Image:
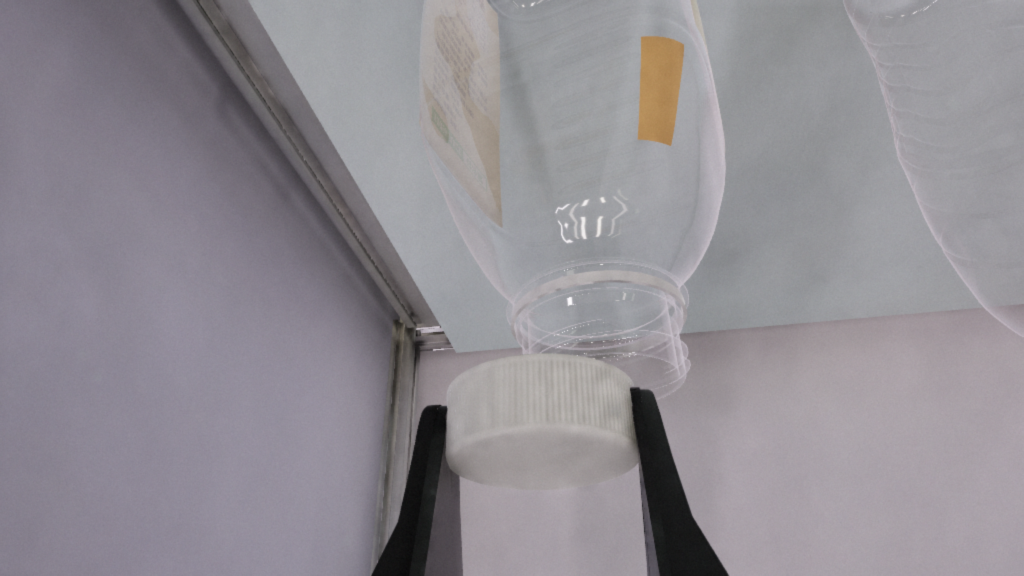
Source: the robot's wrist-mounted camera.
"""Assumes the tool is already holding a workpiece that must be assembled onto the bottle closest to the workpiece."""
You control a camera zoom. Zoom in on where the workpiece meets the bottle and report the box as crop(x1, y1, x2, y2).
crop(320, 96, 800, 576)
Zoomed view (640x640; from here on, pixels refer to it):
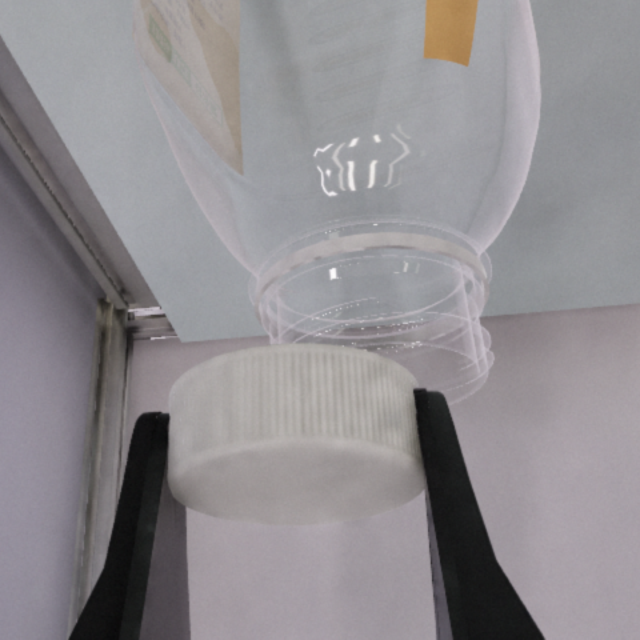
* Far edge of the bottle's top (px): [376, 420]
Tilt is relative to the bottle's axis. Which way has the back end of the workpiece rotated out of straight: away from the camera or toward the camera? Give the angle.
Toward the camera, 3.5°
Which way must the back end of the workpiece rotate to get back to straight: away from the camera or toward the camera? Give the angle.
Away from the camera, 3.5°
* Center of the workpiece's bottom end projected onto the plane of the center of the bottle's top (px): [293, 388]
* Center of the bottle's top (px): [378, 385]
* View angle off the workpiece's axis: 66.4°
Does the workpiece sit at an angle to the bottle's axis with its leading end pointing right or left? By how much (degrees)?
Right, 0.4°
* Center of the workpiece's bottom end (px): [293, 400]
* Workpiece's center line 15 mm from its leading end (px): [297, 486]
